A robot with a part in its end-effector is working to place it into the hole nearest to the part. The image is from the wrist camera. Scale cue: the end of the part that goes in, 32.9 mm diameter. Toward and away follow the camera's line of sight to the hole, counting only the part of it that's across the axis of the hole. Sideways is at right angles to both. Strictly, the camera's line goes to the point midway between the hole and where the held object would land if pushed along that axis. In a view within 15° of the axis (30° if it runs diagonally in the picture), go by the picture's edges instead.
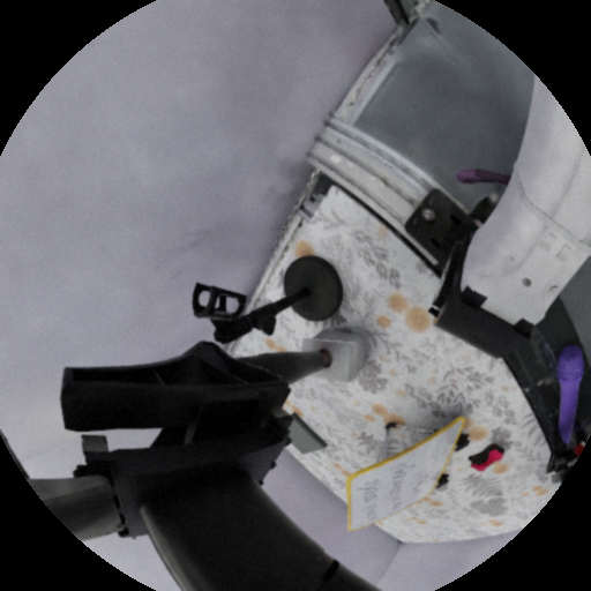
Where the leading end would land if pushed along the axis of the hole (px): (318, 360)
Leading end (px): (317, 360)
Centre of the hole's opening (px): (321, 359)
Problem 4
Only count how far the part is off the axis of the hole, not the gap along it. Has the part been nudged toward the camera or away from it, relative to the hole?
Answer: Away from it
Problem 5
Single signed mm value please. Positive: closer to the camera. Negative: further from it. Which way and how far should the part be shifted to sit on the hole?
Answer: 6.0
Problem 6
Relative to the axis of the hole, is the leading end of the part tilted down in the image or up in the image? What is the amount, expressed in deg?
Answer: Down, 0.4°
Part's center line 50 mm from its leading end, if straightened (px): (301, 365)
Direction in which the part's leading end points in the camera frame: [0.51, 0.14, 0.85]
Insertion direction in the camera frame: [0.49, 0.15, 0.86]
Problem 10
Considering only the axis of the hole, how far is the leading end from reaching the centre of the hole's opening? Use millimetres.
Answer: Hard to tell from this far: about 0 to 25 mm. A closer look would help.
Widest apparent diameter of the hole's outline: 22 px
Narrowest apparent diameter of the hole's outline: 21 px
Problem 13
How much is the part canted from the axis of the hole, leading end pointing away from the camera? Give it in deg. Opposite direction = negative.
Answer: -1.2
